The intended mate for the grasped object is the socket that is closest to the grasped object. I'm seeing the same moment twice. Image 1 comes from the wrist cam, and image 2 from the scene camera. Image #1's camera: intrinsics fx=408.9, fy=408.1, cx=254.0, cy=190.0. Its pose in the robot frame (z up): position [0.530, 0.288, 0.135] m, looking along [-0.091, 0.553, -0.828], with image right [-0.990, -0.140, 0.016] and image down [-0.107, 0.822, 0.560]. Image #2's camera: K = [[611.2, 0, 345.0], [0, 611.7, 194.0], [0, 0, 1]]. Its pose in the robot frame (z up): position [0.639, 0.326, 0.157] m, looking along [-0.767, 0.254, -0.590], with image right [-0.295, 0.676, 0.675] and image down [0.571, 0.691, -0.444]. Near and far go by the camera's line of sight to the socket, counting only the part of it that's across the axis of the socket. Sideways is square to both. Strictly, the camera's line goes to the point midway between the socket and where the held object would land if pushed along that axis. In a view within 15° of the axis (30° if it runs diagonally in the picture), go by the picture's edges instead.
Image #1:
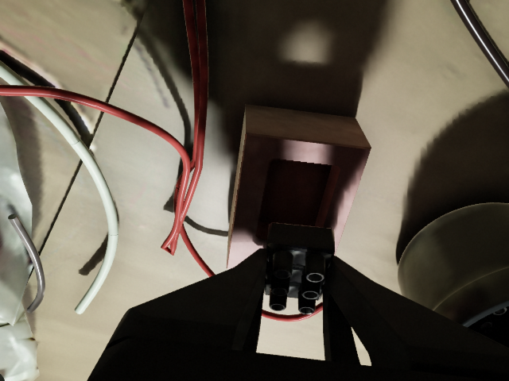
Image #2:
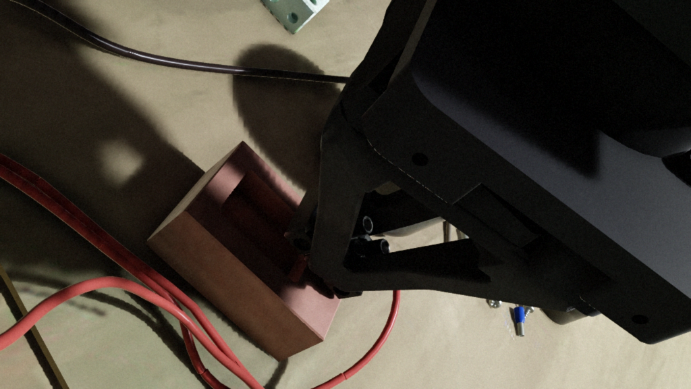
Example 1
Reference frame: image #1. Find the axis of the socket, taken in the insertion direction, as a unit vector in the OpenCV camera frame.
[-0.02, -0.56, 0.83]
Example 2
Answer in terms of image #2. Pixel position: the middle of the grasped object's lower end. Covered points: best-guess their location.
(321, 245)
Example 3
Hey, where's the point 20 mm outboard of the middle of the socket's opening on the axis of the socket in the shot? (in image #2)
(313, 197)
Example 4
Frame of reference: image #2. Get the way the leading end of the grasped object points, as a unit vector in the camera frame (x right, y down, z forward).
[-0.79, 0.22, 0.58]
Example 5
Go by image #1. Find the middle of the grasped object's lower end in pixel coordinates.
(296, 251)
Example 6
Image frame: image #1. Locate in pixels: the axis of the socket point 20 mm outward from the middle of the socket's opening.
(302, 243)
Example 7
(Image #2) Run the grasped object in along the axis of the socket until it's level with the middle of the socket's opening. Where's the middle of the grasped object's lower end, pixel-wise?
(310, 252)
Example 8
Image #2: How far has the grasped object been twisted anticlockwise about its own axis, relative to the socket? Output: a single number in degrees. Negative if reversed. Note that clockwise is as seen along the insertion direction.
6
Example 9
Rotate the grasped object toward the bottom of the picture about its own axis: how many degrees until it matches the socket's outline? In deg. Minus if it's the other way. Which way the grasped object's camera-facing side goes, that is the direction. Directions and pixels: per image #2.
-6
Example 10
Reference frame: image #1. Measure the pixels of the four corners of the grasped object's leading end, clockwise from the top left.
(269, 219), (334, 226), (320, 277), (264, 272)
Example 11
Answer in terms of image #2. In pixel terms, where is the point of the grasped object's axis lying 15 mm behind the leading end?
(359, 236)
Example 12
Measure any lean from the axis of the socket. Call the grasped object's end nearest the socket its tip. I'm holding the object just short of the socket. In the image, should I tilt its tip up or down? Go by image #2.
Down
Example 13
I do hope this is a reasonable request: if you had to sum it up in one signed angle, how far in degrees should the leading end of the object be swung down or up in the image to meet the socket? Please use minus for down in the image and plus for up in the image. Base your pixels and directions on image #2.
-14°
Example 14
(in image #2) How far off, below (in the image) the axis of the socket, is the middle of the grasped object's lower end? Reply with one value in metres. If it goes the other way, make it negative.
0.014
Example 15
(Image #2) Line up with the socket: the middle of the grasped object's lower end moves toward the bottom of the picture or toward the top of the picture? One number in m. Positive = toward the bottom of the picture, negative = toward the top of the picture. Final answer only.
-0.014
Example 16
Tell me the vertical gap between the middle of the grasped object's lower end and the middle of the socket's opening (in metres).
0.006 m
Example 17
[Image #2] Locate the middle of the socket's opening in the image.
(272, 225)
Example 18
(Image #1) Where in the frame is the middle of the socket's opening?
(295, 204)
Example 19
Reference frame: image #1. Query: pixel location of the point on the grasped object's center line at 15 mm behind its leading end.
(295, 289)
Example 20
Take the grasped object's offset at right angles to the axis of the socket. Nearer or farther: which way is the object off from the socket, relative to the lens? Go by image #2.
Farther
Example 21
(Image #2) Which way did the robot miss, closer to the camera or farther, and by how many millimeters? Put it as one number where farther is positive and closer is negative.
+8 mm
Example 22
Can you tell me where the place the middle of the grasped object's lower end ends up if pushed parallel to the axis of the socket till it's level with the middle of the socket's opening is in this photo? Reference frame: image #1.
(295, 240)
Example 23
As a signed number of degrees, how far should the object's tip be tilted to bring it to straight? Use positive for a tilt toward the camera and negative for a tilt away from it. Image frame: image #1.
-11°
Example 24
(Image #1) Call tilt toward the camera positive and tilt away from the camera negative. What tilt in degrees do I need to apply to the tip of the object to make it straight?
-11°
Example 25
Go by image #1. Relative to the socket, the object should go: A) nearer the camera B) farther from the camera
A
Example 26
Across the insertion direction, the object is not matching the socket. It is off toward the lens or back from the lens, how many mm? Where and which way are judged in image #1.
Back from the lens, 16 mm.
